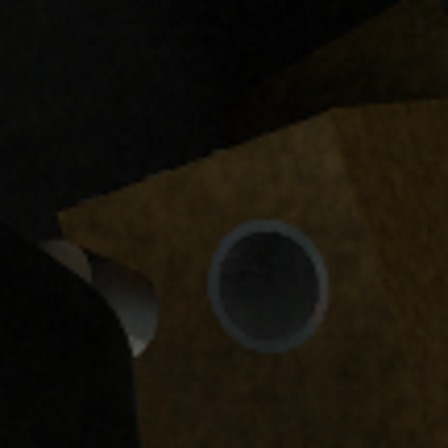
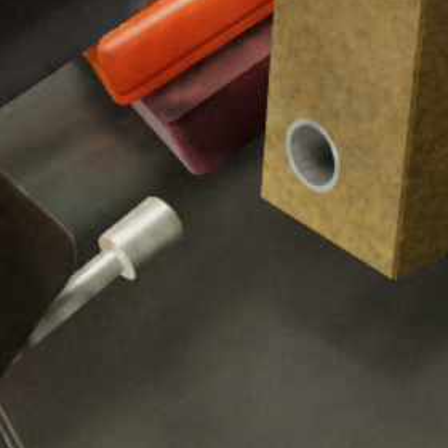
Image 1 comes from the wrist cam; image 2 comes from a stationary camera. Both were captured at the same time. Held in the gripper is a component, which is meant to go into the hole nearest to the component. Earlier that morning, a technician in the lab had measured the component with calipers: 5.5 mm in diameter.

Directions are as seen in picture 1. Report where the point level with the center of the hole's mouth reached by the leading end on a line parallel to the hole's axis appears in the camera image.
(271, 281)
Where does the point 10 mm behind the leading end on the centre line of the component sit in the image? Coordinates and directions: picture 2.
(96, 274)
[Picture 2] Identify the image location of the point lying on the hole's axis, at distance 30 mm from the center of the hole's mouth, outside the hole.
(100, 245)
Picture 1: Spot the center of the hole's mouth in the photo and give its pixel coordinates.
(268, 286)
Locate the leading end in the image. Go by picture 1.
(122, 317)
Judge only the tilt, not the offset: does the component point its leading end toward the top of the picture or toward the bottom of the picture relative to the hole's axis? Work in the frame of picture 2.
up
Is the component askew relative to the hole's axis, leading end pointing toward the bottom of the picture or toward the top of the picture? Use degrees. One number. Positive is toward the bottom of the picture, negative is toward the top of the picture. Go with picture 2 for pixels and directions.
-15
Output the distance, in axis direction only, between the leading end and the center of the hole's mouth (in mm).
20.8
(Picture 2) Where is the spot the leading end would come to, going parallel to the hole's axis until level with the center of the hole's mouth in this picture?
(310, 155)
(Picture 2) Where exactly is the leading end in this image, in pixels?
(167, 216)
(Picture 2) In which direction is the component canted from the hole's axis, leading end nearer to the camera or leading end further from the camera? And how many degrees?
13° nearer
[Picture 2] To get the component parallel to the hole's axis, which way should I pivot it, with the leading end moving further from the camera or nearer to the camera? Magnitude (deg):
13° further
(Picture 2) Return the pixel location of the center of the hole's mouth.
(312, 155)
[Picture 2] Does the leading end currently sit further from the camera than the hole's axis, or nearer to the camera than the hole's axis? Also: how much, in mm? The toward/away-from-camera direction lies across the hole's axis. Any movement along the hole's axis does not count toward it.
0.4 mm further
